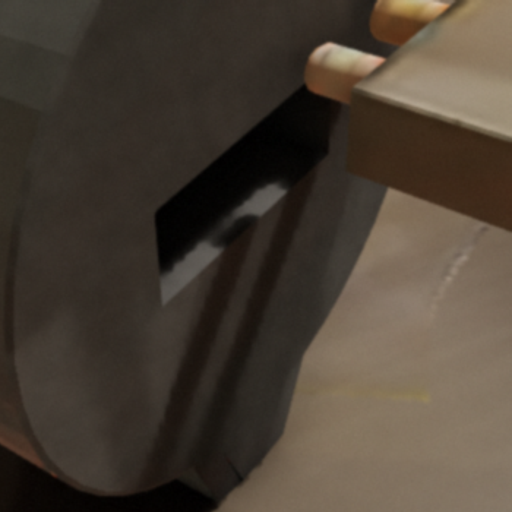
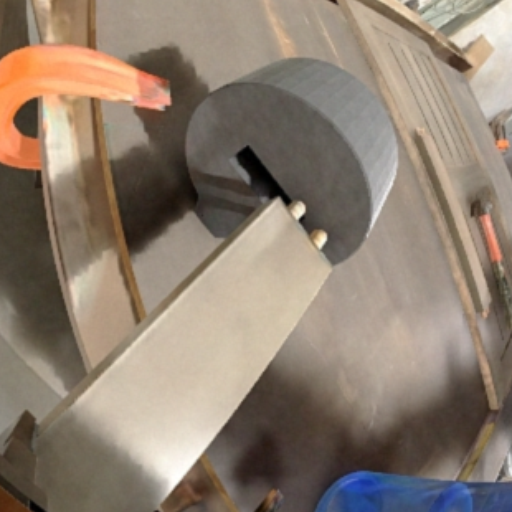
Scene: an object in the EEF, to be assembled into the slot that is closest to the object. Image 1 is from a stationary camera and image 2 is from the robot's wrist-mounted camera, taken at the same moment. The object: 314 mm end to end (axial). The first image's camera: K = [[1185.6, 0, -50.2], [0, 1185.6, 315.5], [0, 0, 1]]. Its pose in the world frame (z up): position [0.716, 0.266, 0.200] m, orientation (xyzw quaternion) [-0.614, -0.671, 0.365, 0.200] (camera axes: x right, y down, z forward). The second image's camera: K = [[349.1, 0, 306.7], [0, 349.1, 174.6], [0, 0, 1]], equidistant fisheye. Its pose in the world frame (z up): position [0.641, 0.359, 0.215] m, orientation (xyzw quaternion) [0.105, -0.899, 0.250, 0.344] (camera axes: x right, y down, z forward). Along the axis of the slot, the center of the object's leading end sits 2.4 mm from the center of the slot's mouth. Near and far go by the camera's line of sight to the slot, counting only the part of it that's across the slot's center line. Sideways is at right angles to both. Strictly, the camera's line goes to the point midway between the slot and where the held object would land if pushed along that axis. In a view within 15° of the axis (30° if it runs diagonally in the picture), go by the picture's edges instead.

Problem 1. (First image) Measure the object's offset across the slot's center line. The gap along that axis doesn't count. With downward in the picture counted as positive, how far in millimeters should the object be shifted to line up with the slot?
+27 mm

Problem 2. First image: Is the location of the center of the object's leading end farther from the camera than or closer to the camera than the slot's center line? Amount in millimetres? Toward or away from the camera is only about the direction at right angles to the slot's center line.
12 mm farther

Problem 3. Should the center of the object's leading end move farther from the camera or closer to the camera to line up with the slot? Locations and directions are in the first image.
Closer

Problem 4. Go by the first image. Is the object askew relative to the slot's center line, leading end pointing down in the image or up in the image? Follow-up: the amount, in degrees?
2° up

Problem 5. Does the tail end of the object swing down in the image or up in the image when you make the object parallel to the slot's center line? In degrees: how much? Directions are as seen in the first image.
2° up

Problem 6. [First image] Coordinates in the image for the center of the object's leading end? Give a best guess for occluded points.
[348, 39]

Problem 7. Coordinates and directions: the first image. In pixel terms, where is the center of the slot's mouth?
[249, 180]

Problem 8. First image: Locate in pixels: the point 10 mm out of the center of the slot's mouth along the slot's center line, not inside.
[301, 198]

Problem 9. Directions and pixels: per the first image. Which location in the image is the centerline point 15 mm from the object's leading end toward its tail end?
[430, 63]

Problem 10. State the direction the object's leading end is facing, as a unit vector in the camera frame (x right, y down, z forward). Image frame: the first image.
[-0.68, -0.40, 0.61]

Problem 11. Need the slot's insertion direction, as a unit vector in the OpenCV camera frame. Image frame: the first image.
[-0.70, -0.37, 0.61]

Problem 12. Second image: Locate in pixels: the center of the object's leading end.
[310, 220]

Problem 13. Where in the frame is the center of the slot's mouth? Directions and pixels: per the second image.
[266, 188]

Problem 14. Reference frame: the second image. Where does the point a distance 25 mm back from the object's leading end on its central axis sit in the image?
[286, 249]

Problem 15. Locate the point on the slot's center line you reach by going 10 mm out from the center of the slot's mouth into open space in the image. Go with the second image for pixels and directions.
[256, 198]

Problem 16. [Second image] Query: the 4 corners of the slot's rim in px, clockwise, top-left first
[228, 159], [248, 144], [305, 218], [283, 228]

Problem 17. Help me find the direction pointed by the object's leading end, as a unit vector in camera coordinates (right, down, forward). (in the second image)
[0.47, -0.48, 0.74]

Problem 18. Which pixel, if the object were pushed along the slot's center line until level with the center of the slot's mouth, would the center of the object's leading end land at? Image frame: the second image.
[312, 217]

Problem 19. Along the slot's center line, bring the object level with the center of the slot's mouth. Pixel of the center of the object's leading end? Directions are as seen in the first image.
[336, 36]

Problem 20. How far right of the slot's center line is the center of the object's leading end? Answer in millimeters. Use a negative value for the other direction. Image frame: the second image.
29

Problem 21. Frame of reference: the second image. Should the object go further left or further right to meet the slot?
left
